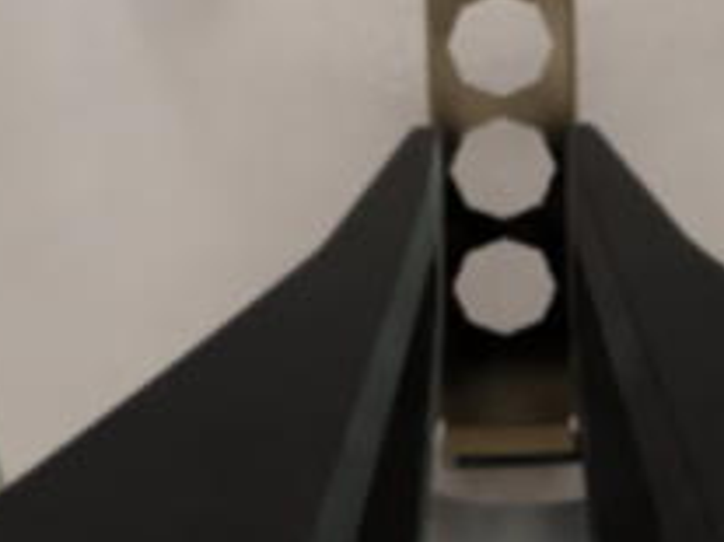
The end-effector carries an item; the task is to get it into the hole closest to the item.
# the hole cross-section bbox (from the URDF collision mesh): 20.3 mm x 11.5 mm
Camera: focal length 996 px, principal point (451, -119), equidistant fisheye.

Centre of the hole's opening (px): (531, 448)
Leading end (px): (507, 438)
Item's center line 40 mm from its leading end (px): (503, 126)
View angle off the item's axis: 62°
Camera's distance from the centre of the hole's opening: 13.3 cm
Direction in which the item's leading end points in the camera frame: [0.03, 1.00, -0.07]
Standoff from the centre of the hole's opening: 3 mm
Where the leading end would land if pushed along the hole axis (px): (508, 461)
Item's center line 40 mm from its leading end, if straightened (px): (497, 122)
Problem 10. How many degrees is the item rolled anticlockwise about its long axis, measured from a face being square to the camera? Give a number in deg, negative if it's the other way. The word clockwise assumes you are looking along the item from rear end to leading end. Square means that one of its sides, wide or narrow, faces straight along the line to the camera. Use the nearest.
1
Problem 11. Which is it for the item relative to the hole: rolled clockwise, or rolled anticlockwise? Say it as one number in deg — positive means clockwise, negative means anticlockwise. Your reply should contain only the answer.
0
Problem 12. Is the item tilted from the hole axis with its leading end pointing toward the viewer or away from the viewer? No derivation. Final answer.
Away
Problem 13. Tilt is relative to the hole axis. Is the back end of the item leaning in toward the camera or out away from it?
toward
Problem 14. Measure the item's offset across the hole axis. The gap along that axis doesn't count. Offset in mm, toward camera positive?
4 mm
